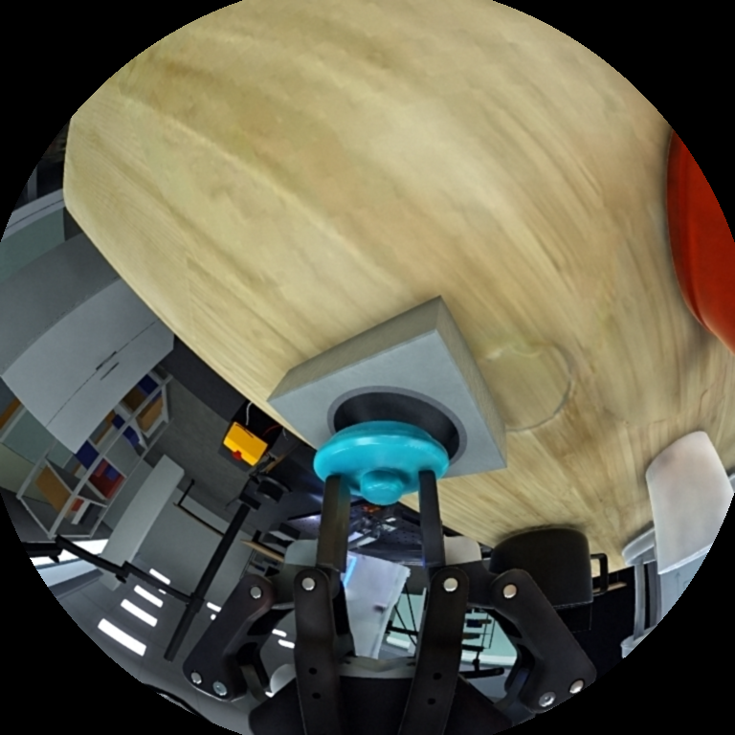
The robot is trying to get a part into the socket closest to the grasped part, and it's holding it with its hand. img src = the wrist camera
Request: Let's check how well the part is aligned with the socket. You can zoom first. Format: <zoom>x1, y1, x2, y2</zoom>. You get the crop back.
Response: <zoom>240, 290, 490, 540</zoom>
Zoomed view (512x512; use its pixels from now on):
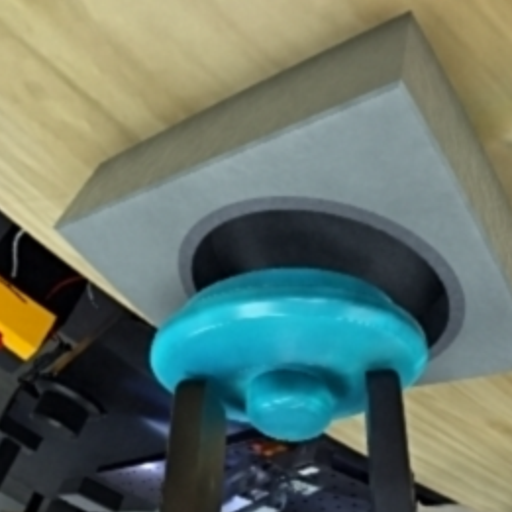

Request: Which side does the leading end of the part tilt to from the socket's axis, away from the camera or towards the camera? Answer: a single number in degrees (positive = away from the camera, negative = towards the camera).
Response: 0

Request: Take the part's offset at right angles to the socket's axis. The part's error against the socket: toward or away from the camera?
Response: Away

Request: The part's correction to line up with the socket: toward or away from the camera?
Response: Toward

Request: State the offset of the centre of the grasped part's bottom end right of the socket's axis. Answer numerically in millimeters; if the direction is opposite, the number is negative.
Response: -4.0

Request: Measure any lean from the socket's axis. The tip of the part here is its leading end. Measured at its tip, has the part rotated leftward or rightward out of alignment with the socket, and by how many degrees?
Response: Leftward, 16°

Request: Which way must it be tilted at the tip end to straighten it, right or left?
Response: right
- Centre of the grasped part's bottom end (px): [287, 331]
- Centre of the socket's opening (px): [315, 304]
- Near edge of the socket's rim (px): [343, 215]
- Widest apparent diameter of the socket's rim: 263 px
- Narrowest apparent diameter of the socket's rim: 154 px
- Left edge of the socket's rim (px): [190, 266]
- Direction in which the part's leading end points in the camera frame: [0.02, -0.66, 0.75]
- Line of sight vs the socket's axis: 55°
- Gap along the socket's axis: 6.8 mm
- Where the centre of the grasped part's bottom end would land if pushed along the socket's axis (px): [295, 306]
